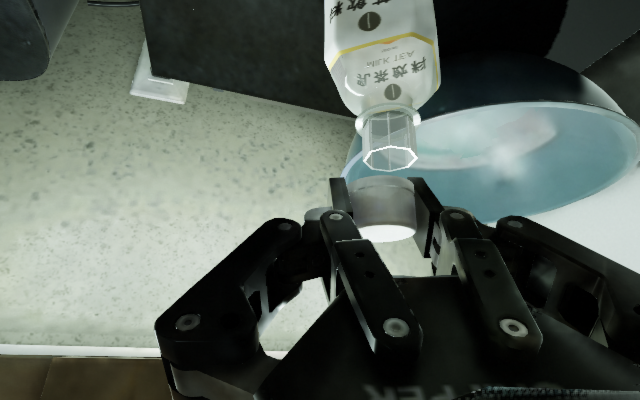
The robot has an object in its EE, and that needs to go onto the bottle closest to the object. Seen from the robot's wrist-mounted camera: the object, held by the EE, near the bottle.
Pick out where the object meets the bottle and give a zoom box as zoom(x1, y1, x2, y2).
zoom(290, 90, 450, 250)
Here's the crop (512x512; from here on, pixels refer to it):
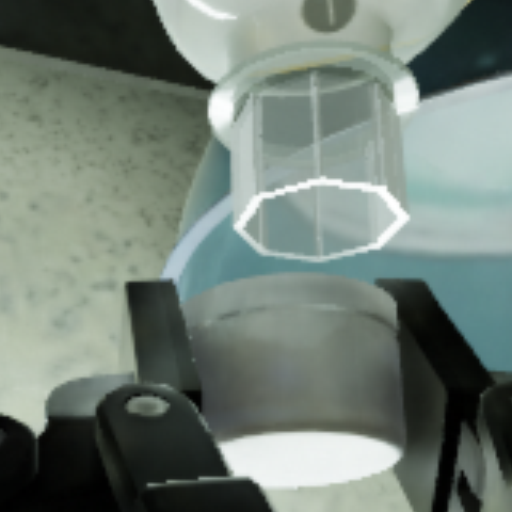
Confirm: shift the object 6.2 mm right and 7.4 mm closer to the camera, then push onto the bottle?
No. That move goes the wrong way. Swing the object's rear end 4.2° closer to the camera, pivoting on its leading end. Shift the object 6.2 mm right and 7.4 mm farther from the camera. Then slide it straight on.
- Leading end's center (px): (282, 314)
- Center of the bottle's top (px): (319, 223)
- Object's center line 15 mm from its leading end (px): (288, 415)
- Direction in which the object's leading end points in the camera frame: [-0.01, -0.95, 0.32]
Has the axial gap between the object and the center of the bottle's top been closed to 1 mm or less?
No
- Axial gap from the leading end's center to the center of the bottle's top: 18.5 mm
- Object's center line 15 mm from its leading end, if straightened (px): (286, 412)
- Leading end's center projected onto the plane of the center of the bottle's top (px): (277, 202)
